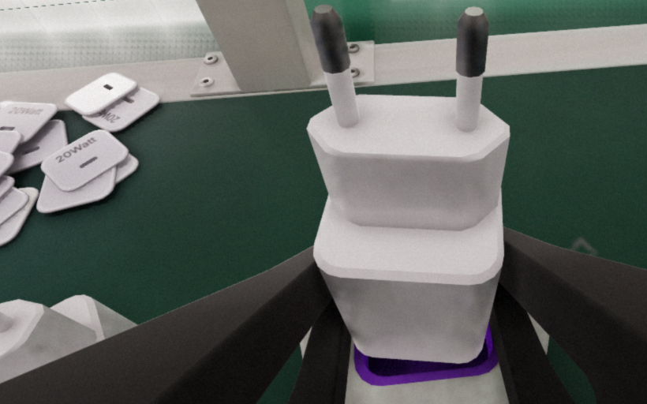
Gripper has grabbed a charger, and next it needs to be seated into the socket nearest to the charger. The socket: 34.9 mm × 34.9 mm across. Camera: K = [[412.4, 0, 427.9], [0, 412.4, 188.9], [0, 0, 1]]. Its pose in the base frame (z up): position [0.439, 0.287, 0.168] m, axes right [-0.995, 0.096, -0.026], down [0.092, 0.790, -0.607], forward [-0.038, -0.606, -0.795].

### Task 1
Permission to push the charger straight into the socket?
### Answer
Not yet. Twist the charger 9.8° counterclockwise, as seen from its rear end. Then slide it straight in.

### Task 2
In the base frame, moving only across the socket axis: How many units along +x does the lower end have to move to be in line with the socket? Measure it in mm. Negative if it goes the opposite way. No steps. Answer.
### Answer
-0.3

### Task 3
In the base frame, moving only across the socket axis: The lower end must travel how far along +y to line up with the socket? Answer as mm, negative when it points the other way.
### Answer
-0.2

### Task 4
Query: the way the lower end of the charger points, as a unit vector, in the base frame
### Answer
[0.01, 0.03, -1.00]

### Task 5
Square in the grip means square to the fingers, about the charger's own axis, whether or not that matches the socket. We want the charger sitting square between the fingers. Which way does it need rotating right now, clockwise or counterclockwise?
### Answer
It needs rotating counterclockwise, by 9.1°.
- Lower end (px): (421, 297)
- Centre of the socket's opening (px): (423, 306)
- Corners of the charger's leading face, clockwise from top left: (371, 242), (482, 248), (483, 366), (349, 356)
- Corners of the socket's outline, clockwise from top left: (362, 257), (474, 246), (496, 364), (361, 379)
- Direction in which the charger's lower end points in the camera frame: [0.02, 0.63, 0.78]

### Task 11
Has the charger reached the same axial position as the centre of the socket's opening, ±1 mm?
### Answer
No
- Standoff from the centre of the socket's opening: 6.8 mm
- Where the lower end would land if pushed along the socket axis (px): (422, 307)
